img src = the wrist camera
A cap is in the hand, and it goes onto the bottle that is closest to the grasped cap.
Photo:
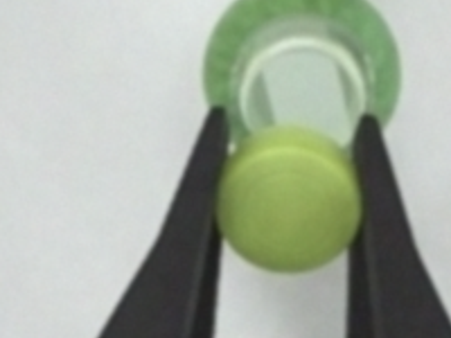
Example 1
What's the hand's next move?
Shift the cap 3.4 mm right and 16.3 mm closer to the camera. Then push it straight on.
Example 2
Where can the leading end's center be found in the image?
(289, 190)
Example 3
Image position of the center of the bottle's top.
(302, 109)
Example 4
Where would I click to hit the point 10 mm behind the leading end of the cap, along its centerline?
(288, 209)
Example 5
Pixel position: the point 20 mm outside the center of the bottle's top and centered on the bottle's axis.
(304, 133)
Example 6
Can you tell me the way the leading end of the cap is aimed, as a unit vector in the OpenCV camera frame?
[0.03, -0.34, 0.94]
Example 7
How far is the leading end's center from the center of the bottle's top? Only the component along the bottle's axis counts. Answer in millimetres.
Can't tell exactly from nearly end-on: about 4 to 17 mm. A look from the side would help.
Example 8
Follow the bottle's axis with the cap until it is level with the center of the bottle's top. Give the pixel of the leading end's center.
(289, 178)
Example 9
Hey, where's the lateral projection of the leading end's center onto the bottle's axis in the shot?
(303, 117)
